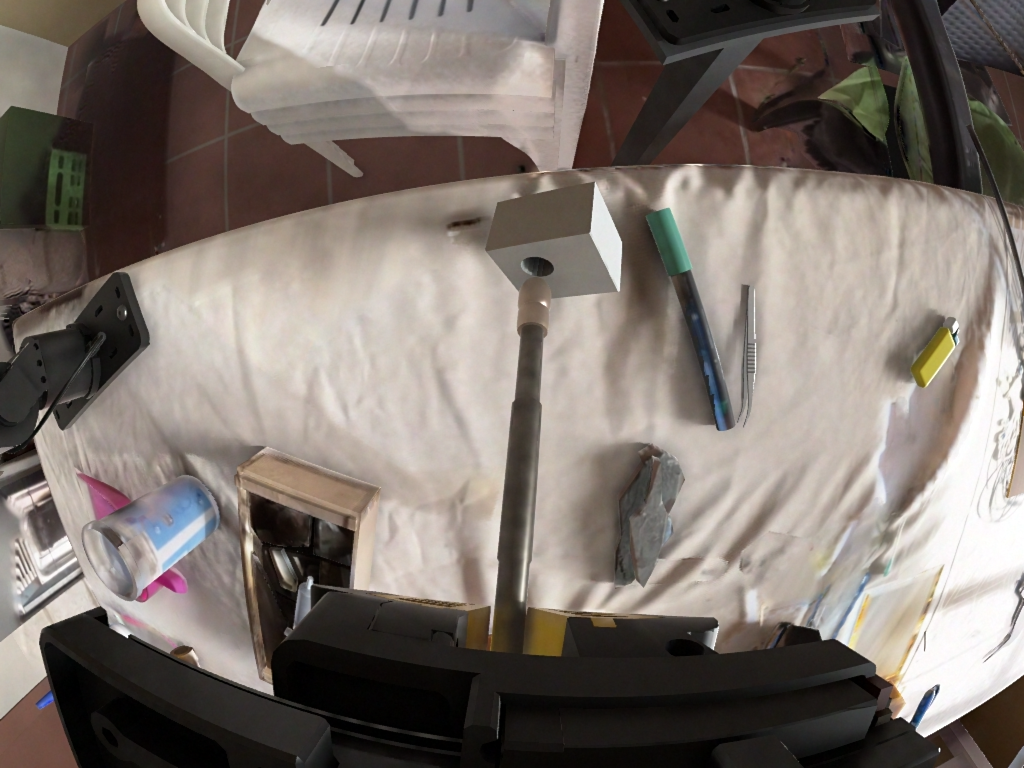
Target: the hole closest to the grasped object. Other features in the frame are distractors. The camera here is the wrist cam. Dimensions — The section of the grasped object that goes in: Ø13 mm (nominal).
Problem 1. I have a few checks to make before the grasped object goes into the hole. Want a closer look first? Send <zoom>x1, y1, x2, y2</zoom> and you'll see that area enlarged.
<zoom>430, 220, 620, 410</zoom>
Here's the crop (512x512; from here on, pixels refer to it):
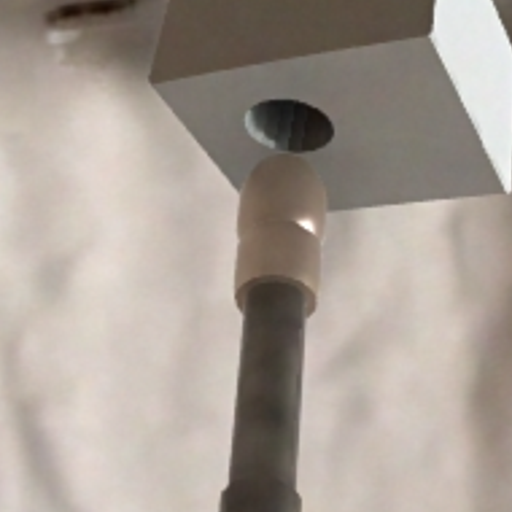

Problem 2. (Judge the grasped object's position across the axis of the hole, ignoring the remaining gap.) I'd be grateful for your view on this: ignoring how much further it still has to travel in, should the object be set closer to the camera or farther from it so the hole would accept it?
closer

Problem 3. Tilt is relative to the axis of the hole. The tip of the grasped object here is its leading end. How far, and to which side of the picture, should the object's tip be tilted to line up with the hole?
4.0° to the right

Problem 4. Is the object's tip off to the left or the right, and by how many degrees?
The left, 4.0°

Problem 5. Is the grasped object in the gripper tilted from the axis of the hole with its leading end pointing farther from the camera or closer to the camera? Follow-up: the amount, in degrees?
farther, 11.0 degrees

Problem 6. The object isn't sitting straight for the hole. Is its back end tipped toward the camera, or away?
Toward
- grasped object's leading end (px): (285, 171)
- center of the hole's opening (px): (289, 126)
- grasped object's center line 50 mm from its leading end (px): (265, 448)
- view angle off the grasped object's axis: 45.3 degrees
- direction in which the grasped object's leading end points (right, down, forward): [0.08, -0.84, 0.53]
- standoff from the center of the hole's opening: 6.6 mm
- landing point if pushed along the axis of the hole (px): (290, 137)
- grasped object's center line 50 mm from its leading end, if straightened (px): (232, 475)
